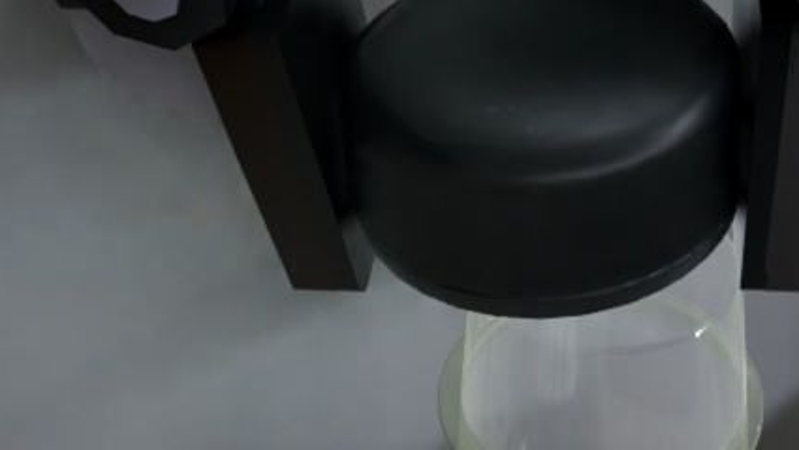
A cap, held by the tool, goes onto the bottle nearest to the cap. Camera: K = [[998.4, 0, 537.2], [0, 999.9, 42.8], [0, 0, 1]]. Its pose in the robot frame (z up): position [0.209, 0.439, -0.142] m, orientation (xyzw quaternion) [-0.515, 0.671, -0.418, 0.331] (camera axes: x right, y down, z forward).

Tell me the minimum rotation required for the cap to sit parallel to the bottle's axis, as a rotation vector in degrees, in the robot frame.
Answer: [5, 6, 0]

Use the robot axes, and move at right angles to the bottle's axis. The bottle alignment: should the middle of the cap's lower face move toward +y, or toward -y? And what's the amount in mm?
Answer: -y, 7.6 mm

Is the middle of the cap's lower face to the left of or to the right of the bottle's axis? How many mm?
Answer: Left, 6.4 mm

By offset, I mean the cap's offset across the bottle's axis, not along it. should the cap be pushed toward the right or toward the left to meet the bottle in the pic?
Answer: toward the right

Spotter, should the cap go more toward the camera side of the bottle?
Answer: No

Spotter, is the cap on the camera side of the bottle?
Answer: Yes

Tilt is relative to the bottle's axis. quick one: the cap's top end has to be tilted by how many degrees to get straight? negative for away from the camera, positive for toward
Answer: -7°

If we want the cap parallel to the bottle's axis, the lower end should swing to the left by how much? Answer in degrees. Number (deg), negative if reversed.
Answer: 3

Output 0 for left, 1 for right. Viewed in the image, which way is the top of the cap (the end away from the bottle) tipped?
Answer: 0

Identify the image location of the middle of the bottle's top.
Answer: [605, 255]

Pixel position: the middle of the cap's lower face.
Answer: [546, 174]

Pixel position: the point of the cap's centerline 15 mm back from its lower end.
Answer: [537, 53]

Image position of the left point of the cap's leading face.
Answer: [357, 180]

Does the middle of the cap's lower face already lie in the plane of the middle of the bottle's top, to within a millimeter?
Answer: No

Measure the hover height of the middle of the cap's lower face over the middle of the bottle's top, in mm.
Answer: 14.1 mm

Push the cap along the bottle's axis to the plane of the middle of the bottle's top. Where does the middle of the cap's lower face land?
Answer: [548, 283]
